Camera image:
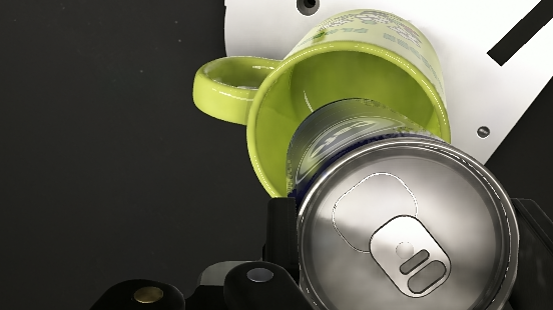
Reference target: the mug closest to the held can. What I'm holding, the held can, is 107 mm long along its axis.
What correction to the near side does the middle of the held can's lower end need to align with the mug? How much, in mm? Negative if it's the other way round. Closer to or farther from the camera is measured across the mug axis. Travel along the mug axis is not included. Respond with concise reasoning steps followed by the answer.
Leading end at [353, 164], mug at [344, 142]
Gap along the axis ≈ 34.9 mm
Pushed straight in, it lands at [361, 134]
Its miss has a component of 11.8 px to the near side
Scale that way ≈ 2.26 px/mm
Offset = 11.8 / 2.26 = 5.2 mm
Answer: -5.2
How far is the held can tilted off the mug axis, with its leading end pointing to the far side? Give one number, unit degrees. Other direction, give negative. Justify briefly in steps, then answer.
Leading end at [353, 164]
50 mm back along its center line: [371, 195]
If it were straight, that would be at [337, 223]
The difference has a component of 34.9 px to the near side
At about 3.0 px/mm, that's 34.9 / 3.0 = 11.6 mm
Its tail end leans asin(11.6 / 50) = 13° that way, so its leading end points to the far side
Answer: 13
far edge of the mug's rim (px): [320, 222]
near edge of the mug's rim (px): [371, 53]
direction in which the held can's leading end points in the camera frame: [0.03, -0.13, 0.99]
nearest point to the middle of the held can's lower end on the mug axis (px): [334, 172]
